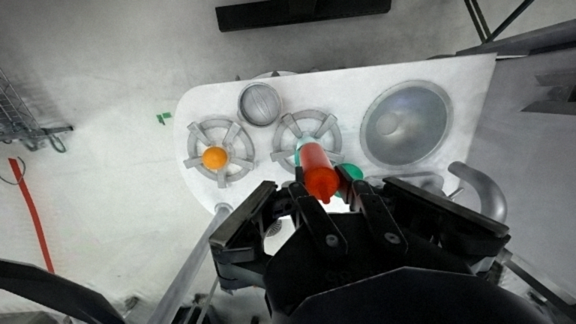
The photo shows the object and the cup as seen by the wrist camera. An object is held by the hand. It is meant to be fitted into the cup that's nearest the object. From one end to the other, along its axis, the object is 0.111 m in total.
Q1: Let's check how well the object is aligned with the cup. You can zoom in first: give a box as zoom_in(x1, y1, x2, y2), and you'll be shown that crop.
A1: zoom_in(260, 100, 380, 220)
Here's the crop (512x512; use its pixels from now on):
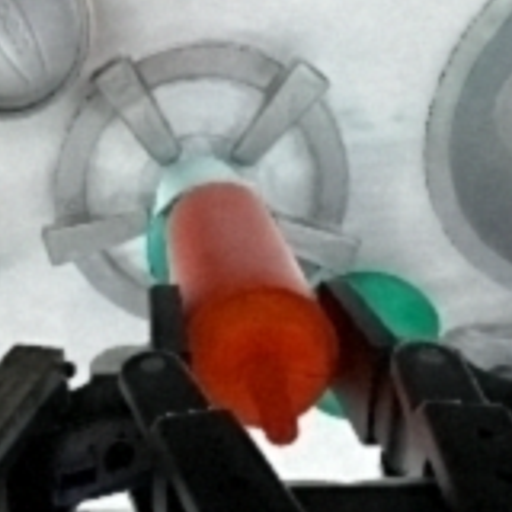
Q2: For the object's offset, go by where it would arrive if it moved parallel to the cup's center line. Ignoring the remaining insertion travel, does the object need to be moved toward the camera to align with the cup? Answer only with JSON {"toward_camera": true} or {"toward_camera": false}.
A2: {"toward_camera": false}
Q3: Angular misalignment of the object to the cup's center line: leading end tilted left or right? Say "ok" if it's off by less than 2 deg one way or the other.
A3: ok
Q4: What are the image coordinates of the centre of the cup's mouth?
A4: (214, 249)
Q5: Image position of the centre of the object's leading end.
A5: (218, 231)
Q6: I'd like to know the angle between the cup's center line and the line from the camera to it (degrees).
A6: 21 deg
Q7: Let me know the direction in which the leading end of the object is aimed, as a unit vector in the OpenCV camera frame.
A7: [0.03, -0.37, 0.93]
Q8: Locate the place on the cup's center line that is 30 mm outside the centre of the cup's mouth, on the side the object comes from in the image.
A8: (223, 282)
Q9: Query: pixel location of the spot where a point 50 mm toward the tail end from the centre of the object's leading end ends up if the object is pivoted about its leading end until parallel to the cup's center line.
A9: (237, 292)
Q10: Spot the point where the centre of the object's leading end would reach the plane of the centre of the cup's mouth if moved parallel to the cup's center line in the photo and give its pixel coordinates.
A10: (213, 217)
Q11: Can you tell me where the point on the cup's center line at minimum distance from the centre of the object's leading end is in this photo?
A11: (218, 266)
